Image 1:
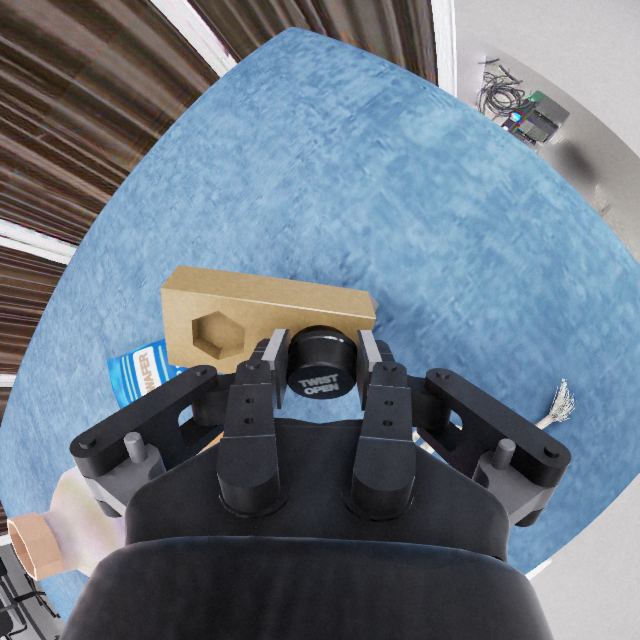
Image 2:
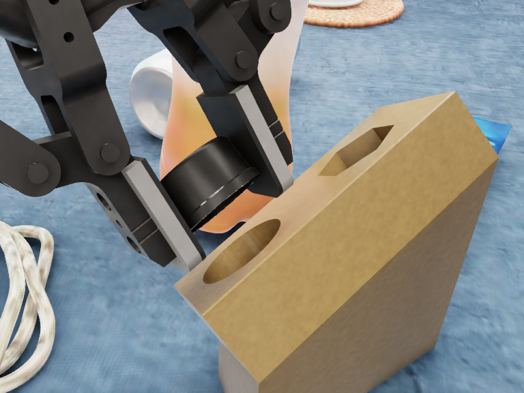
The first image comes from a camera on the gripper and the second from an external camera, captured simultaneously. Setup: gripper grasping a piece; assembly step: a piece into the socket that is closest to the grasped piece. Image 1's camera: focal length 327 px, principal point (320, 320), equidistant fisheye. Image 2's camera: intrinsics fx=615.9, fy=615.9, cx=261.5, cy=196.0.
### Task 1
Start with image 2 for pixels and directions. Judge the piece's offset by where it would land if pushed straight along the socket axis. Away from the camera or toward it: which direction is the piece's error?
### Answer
Toward the camera.
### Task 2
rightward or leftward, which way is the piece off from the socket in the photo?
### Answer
rightward
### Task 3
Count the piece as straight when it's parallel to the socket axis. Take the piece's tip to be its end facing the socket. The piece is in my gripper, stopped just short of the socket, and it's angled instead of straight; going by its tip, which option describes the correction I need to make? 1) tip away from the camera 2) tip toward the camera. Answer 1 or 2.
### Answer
1
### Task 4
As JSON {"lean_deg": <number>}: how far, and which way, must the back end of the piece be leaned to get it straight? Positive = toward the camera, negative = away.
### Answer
{"lean_deg": 15}
